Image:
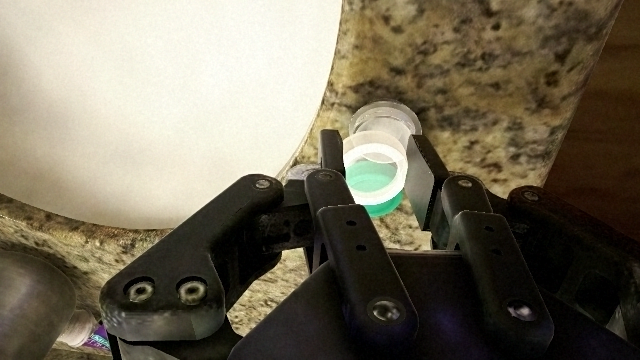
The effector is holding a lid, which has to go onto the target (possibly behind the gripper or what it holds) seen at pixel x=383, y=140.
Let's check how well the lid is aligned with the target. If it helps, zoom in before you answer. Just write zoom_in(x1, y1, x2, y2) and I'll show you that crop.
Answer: zoom_in(280, 70, 430, 220)
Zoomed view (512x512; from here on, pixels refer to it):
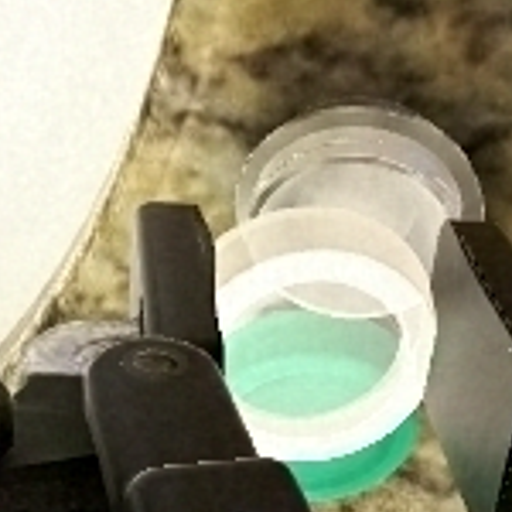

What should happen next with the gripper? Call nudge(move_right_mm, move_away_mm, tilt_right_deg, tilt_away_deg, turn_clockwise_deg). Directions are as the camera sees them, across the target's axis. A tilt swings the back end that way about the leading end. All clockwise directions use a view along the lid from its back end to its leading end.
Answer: nudge(5.3, -1.3, -11, 11, 0)

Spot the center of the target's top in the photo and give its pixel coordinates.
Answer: (353, 241)

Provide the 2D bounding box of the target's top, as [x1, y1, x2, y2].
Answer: [247, 155, 461, 320]

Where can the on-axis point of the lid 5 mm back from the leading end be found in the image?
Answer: (306, 344)

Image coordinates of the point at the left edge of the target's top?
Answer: (246, 232)

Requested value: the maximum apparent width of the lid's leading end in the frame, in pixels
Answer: 264 px

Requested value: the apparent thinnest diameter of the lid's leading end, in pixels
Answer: 218 px

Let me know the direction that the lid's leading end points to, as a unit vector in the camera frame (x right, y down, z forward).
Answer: [-0.03, -0.57, 0.82]

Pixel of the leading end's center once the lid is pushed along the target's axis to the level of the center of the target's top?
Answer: (310, 246)
